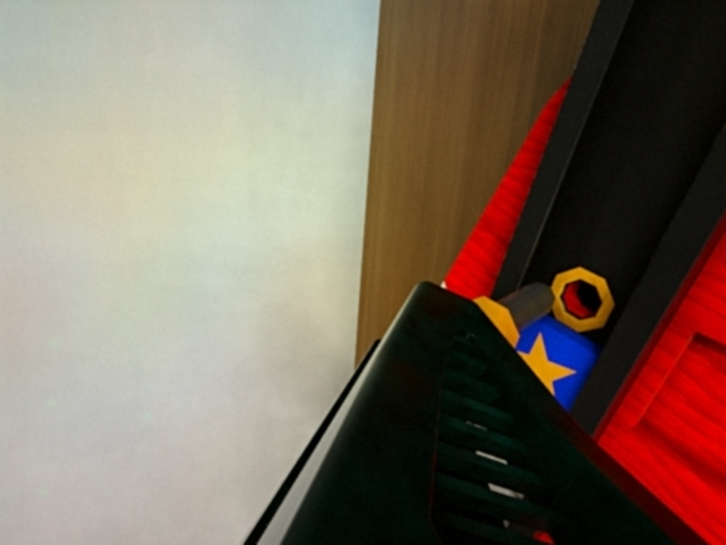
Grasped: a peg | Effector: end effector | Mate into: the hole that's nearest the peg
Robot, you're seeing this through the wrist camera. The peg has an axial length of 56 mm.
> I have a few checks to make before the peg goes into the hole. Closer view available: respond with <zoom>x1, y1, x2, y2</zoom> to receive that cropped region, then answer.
<zoom>470, 190, 650, 370</zoom>
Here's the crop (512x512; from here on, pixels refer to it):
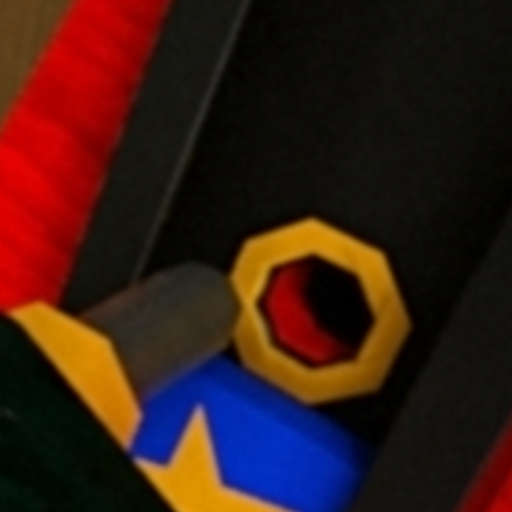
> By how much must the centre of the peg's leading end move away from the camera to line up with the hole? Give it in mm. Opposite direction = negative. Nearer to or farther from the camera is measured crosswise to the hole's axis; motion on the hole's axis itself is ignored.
-4.6
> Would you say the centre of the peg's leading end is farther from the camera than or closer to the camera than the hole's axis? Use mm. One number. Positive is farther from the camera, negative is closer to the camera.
4.6
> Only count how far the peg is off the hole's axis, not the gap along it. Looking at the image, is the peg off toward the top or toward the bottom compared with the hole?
It's off toward the top of the image.
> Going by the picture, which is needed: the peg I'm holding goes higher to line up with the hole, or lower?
lower
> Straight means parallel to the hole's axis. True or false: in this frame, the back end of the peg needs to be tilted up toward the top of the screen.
True
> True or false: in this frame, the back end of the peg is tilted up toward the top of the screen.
False
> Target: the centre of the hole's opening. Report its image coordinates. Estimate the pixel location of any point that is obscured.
(309, 312)
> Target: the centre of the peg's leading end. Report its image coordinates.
(206, 300)
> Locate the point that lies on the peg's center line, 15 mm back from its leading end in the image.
(134, 344)
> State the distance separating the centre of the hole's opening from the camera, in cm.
14.1 cm
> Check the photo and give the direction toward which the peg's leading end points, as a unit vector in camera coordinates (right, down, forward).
[0.73, -0.24, 0.64]
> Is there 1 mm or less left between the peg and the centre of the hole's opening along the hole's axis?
No
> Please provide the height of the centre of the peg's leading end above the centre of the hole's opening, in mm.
9.5
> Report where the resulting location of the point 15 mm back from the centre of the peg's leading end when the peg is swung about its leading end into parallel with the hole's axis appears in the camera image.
(122, 325)
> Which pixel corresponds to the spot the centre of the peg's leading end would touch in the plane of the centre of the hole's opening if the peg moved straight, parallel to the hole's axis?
(253, 286)
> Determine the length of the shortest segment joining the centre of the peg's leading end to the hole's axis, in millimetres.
6.4
